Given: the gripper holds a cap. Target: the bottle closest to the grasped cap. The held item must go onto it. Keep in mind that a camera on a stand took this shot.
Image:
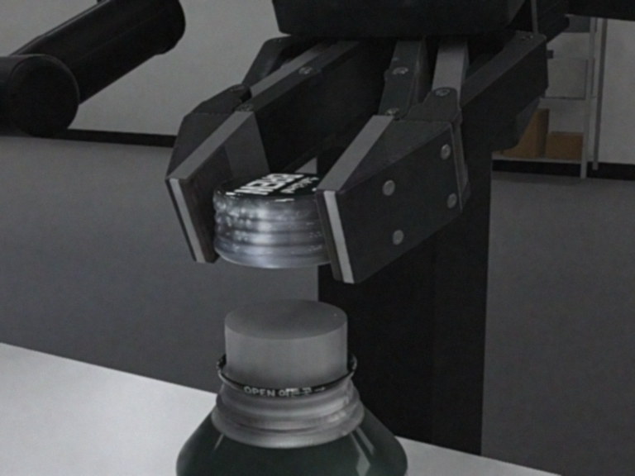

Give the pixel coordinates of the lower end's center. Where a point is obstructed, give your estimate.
[286, 249]
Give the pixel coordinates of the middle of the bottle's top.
[285, 317]
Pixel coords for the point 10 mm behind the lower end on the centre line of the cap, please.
[285, 213]
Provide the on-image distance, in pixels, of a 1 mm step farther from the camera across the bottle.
1.2
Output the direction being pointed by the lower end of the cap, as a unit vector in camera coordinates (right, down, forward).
[0.02, 0.97, 0.25]
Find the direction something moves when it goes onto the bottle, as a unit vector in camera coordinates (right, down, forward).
[0.01, 0.97, 0.24]
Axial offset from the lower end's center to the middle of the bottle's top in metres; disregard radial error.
0.0200 m
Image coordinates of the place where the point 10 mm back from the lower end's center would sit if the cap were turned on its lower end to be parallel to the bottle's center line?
[285, 213]
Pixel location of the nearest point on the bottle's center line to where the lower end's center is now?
[284, 247]
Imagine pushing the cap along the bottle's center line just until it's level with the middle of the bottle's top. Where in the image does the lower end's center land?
[288, 320]
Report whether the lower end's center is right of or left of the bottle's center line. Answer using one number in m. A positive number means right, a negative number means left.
0.0006
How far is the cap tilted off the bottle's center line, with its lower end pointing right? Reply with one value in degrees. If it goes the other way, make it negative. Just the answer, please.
0
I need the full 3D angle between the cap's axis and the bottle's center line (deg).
1
